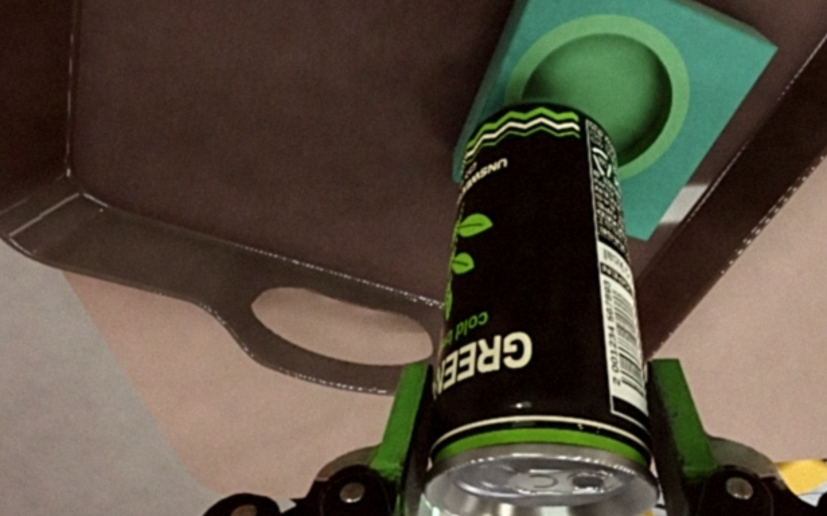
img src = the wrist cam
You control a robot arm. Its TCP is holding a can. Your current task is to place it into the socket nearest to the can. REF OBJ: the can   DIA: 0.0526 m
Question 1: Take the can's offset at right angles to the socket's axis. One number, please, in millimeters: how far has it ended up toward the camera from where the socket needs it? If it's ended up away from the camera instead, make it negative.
-4.0 mm

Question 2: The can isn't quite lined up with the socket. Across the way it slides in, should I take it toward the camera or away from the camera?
toward

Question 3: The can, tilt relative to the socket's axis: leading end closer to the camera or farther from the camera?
closer

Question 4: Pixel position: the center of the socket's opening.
[596, 108]

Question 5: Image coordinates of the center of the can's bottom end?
[539, 145]

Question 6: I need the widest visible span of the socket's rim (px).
156 px

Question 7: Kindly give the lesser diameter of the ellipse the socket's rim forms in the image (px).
136 px

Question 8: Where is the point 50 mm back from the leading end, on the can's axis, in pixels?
[539, 255]

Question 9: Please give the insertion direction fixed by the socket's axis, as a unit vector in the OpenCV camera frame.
[-0.06, -0.58, 0.81]

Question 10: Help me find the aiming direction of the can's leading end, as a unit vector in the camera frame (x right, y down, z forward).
[0.03, -0.74, 0.67]

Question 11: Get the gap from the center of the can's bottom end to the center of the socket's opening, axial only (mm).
6.0 mm

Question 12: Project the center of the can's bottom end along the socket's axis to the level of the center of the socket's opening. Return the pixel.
[537, 137]

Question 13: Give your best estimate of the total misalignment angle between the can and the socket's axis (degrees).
13 degrees

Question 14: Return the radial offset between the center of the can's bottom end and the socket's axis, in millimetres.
23.6 mm
